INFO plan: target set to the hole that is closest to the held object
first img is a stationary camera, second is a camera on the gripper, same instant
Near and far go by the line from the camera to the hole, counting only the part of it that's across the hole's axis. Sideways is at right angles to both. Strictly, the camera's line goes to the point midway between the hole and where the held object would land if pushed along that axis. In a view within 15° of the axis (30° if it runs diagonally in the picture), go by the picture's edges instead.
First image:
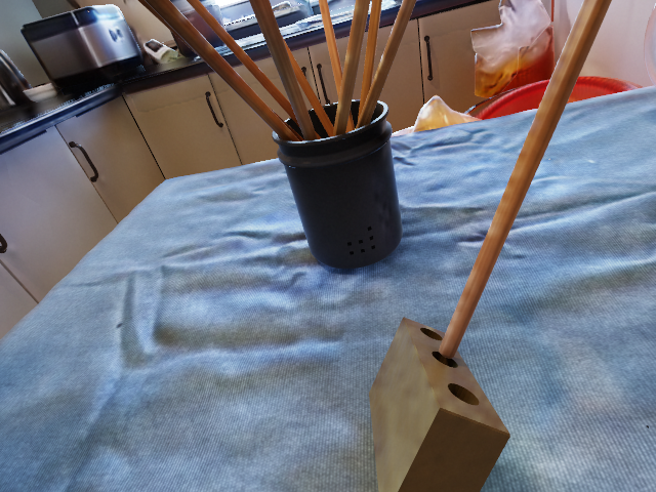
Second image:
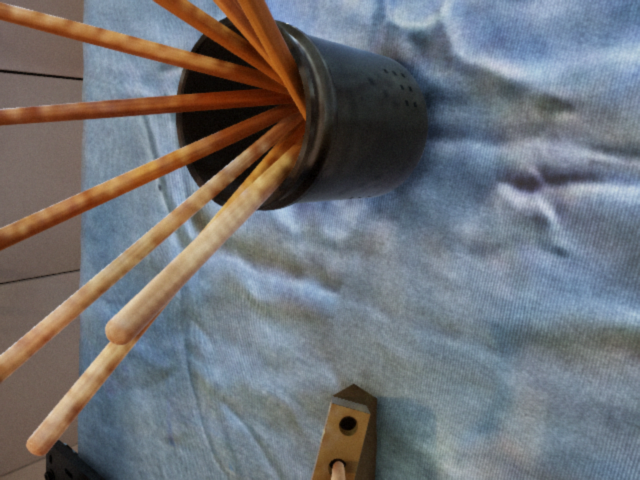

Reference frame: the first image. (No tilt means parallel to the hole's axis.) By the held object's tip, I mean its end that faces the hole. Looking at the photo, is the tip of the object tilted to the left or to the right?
To the right.
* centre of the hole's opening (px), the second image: [337, 468]
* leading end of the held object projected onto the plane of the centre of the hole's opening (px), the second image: [338, 466]
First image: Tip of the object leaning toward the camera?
Yes
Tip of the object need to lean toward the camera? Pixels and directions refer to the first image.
No
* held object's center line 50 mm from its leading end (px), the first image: [501, 224]
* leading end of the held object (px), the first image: [445, 355]
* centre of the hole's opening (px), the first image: [444, 359]
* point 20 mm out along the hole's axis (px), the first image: [469, 309]
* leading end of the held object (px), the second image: [338, 466]
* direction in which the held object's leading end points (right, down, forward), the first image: [-0.34, 0.93, 0.14]
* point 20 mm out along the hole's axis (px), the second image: [338, 478]
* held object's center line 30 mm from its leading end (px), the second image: [338, 477]
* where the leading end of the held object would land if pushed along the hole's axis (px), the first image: [444, 357]
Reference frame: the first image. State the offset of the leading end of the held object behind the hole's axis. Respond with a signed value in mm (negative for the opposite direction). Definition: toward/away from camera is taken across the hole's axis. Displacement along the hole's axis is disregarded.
1.0
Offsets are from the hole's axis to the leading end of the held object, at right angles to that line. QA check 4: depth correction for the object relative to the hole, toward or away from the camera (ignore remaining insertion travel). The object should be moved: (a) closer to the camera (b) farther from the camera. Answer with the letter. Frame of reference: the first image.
a
